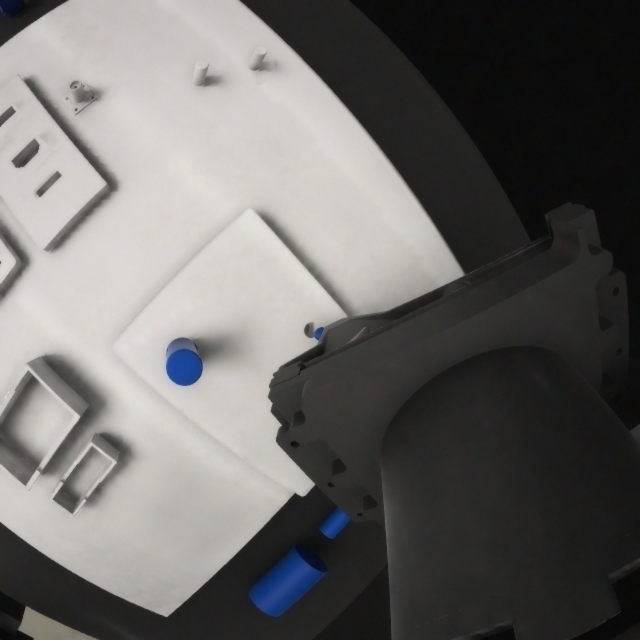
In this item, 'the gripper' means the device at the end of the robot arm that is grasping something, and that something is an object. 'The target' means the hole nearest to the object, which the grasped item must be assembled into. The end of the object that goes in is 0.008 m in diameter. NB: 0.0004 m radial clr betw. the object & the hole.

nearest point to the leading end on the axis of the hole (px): [314, 330]
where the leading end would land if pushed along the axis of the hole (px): [317, 332]
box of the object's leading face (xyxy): [314, 326, 326, 340]
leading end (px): [320, 333]
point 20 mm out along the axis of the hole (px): [326, 333]
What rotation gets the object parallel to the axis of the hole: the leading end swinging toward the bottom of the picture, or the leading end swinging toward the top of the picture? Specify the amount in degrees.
Can't tell exactly from this view: somewhere between 5° up and 36° down. A closer look or another angle would help.
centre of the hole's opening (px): [311, 330]
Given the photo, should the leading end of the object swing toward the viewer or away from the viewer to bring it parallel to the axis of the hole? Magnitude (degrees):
Hard to tell from this view: probably between 15° toward and 26° away. I'd look again from closer, or from another side.
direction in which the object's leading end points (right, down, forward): [-0.44, -0.16, 0.88]
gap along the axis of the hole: 4.4 mm
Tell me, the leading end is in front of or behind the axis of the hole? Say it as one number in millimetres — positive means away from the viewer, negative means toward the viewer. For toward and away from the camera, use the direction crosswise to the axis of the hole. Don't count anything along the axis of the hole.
3.9
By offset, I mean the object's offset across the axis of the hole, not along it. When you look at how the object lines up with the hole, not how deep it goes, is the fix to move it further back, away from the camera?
No
